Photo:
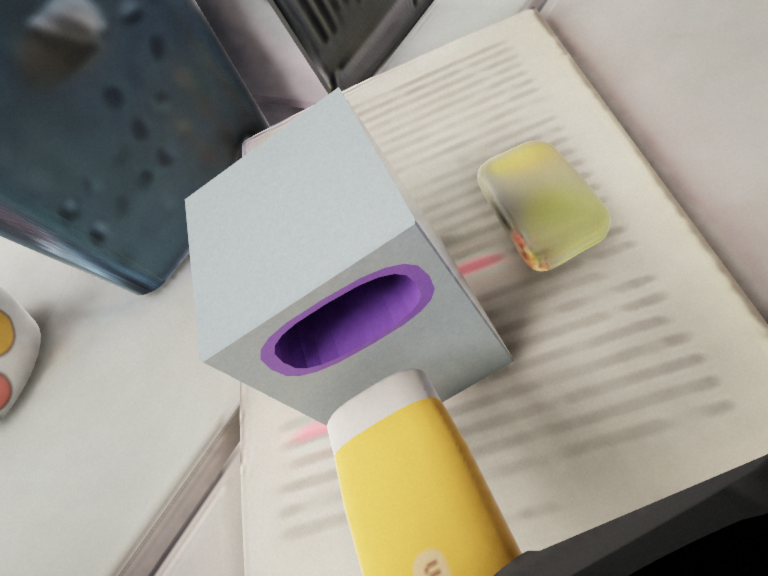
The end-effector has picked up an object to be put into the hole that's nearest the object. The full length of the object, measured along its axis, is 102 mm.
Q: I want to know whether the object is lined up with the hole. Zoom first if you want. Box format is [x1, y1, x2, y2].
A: [120, 106, 590, 576]
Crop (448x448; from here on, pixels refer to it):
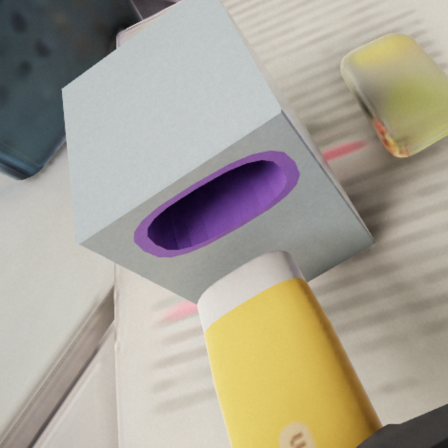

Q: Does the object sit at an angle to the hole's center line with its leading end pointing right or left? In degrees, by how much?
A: Left, 1°
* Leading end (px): (244,277)
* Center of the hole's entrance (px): (217,207)

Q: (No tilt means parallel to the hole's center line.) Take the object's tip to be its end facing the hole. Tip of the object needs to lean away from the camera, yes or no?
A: No

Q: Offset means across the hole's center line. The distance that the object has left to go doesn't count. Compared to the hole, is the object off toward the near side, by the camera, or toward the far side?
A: Toward the far side, 19.3 mm.

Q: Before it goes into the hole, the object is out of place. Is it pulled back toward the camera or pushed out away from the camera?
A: Pushed out
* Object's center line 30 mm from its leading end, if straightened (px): (289,405)
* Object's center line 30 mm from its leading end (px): (291,400)
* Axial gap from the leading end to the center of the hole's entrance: 7.6 mm
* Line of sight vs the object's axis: 57°
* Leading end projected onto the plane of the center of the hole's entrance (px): (235,252)
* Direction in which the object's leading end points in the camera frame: [-0.31, -0.64, 0.70]
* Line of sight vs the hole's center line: 52°
